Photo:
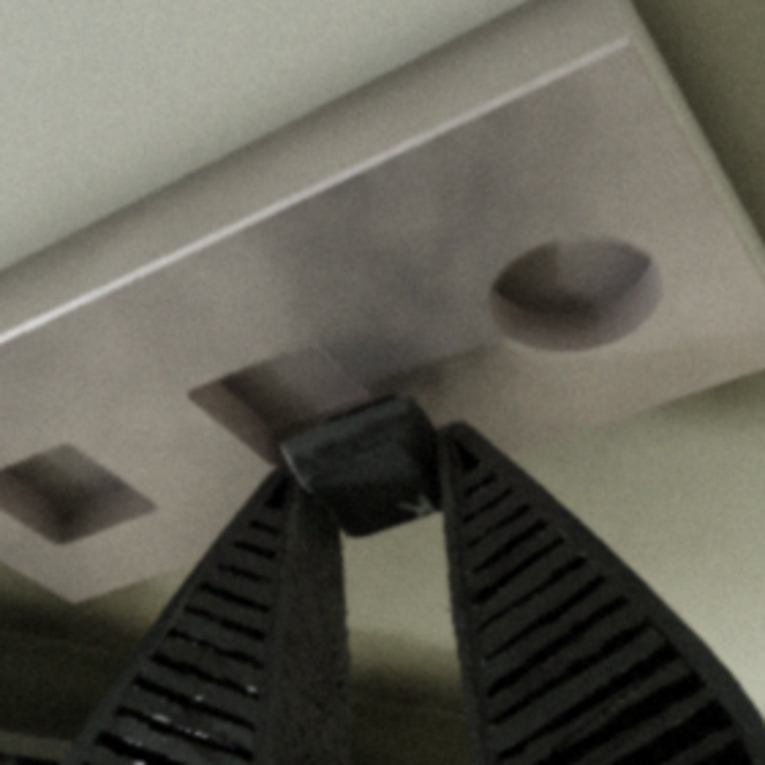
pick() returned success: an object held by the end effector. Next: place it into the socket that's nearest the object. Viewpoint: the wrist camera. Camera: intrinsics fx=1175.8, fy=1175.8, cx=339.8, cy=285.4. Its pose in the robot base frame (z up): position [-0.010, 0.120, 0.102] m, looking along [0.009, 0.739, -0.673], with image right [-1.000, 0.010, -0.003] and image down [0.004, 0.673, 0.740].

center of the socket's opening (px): x=292, y=407
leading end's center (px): x=377, y=431
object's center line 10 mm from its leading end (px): x=378, y=492
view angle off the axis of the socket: 54 degrees
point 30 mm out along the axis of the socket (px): x=283, y=628
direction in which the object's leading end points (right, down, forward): [0.01, -0.64, 0.77]
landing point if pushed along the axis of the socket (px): x=376, y=411
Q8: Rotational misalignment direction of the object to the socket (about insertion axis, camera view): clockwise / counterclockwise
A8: clockwise
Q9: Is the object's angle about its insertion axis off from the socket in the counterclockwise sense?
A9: No.
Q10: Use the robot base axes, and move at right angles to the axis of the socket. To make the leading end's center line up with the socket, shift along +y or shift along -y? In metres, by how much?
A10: -y, 0.001 m
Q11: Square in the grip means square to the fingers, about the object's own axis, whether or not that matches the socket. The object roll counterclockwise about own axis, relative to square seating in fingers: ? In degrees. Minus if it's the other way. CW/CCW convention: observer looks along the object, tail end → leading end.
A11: 9
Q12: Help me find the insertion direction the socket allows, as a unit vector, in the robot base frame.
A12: [0.00, 0.00, -1.00]
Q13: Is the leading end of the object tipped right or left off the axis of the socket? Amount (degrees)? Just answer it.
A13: right, 1 degree
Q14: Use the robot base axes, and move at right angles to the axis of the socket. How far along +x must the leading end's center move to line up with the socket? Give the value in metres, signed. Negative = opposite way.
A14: 0.011
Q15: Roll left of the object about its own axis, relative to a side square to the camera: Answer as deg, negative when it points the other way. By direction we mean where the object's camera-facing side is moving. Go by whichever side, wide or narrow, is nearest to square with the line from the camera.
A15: 27
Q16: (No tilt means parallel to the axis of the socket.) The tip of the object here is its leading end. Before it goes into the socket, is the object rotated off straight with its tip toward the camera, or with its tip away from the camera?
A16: It's rotated with its tip away from the camera.
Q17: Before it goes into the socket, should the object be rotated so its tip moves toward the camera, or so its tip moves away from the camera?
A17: It should be rotated so its tip moves toward the camera.
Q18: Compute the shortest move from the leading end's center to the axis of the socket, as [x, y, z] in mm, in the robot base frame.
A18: [10.8, -0.8, 0.0]
